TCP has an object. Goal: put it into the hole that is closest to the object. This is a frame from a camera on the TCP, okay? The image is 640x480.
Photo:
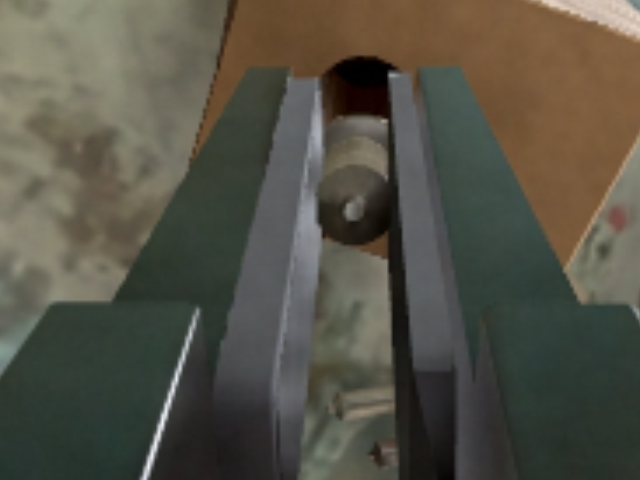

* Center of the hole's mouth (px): (363, 105)
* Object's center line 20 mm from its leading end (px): (357, 177)
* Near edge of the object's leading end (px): (363, 111)
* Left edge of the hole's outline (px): (311, 101)
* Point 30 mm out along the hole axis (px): (354, 208)
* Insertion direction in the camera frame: [0.04, -0.43, 0.90]
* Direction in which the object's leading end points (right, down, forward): [0.01, -0.08, 1.00]
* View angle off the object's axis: 5 deg
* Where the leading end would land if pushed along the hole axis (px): (360, 144)
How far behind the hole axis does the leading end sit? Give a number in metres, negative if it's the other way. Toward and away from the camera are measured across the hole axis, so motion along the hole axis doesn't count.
0.0061
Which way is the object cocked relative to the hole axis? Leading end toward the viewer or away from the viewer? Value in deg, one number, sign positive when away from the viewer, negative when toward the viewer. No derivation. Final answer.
21
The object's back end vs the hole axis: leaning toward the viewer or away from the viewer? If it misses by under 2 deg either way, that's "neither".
Toward
